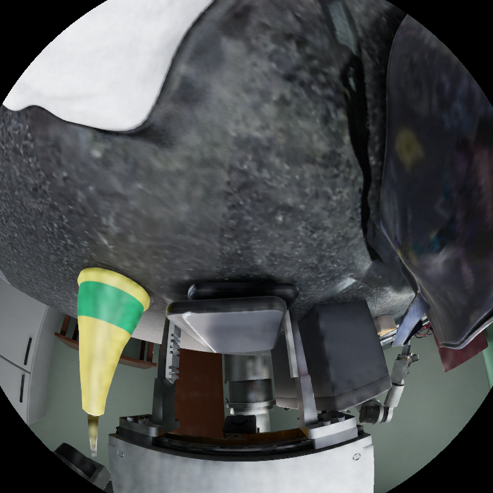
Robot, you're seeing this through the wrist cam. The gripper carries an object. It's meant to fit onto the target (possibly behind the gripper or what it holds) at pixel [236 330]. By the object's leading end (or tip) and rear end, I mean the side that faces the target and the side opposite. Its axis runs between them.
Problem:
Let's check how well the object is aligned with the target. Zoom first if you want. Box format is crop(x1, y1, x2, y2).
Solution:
crop(130, 200, 340, 410)
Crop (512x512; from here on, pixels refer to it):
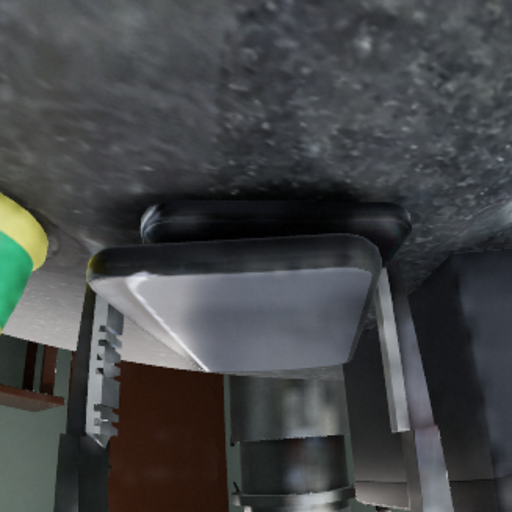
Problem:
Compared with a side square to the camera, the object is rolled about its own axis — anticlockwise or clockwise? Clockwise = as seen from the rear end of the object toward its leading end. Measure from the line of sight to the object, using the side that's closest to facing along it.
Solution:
Anticlockwise
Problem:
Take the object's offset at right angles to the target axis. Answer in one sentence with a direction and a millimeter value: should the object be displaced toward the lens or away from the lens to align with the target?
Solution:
It should be displaced 13 mm away from the lens.
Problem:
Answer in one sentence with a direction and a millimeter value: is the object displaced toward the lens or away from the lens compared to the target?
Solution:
It is displaced 13 mm toward the lens.
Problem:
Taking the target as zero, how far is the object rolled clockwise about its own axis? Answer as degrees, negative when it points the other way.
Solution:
-11.7
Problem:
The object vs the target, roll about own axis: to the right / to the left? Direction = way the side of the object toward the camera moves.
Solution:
Left
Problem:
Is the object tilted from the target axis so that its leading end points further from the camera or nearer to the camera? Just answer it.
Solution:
Nearer
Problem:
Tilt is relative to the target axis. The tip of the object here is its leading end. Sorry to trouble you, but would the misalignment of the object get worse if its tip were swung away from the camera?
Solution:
No
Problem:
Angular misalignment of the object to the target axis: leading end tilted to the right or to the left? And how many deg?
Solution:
Right, 0.8°
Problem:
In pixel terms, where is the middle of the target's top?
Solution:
[259, 317]
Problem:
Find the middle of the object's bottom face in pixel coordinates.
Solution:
[258, 317]
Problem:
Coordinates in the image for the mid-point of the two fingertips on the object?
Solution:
[240, 286]
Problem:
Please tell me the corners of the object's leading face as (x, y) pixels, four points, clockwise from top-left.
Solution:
[79, 240], [377, 222], [346, 347], [205, 356]
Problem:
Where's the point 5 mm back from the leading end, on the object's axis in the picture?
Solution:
[258, 330]
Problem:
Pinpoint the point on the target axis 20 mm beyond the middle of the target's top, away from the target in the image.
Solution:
[262, 366]
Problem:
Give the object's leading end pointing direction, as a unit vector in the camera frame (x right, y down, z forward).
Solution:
[-0.05, -0.77, 0.64]
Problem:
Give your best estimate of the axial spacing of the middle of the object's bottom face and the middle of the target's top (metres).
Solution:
0.004 m
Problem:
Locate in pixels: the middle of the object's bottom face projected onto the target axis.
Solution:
[260, 327]
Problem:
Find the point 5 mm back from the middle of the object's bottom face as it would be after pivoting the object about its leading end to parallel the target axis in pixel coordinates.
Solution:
[258, 330]
